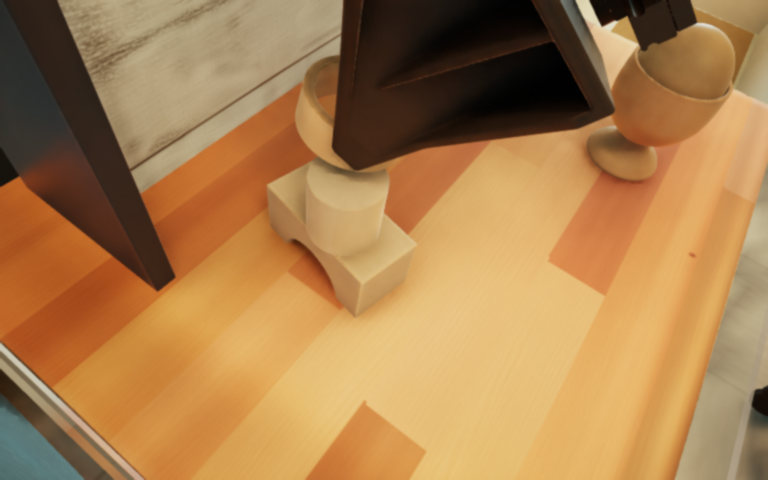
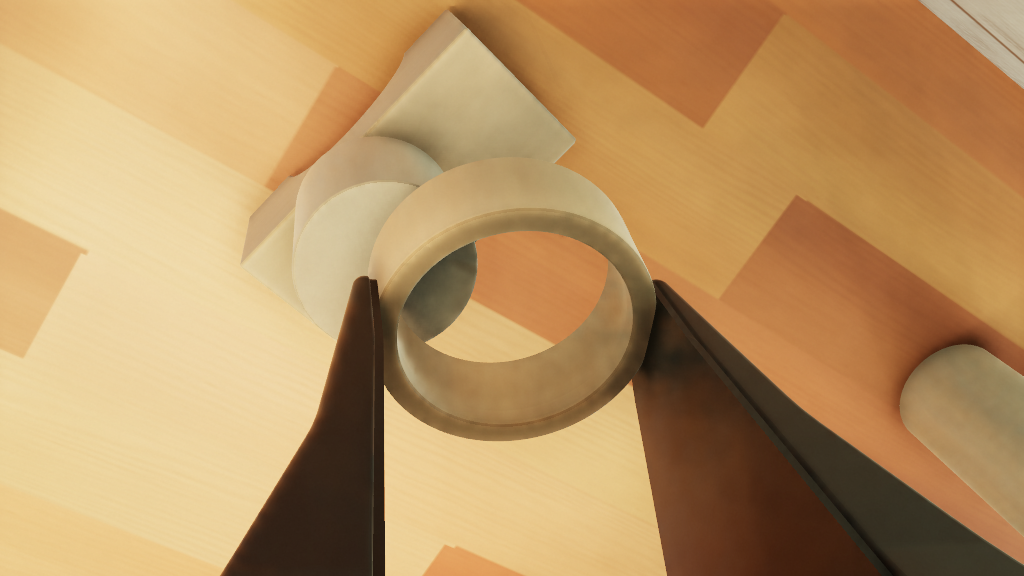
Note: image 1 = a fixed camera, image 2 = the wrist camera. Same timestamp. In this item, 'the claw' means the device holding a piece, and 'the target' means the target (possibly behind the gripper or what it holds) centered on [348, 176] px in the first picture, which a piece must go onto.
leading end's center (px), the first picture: (351, 128)
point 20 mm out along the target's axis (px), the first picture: (353, 133)
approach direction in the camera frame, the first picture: [-0.13, 0.57, 0.81]
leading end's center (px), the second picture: (501, 276)
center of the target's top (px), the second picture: (386, 269)
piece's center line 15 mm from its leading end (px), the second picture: (516, 334)
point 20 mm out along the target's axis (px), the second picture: (396, 323)
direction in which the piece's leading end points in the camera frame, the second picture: [-0.15, -0.55, 0.82]
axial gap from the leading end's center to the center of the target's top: 7 mm
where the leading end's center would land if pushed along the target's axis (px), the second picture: (493, 259)
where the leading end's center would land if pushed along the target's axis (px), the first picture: (350, 142)

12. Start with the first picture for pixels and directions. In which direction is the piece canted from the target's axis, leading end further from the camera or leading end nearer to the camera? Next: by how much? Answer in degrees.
further, 1.4 deg

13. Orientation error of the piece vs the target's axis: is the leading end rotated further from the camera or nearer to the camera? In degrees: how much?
further, 1.4 deg

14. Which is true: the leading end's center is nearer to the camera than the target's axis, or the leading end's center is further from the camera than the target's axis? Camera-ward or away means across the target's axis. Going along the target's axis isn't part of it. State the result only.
further

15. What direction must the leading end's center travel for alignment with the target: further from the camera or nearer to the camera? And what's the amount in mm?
nearer, 17 mm

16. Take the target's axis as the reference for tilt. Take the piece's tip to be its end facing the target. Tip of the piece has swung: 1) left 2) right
1

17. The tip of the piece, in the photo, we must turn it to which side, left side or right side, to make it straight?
right
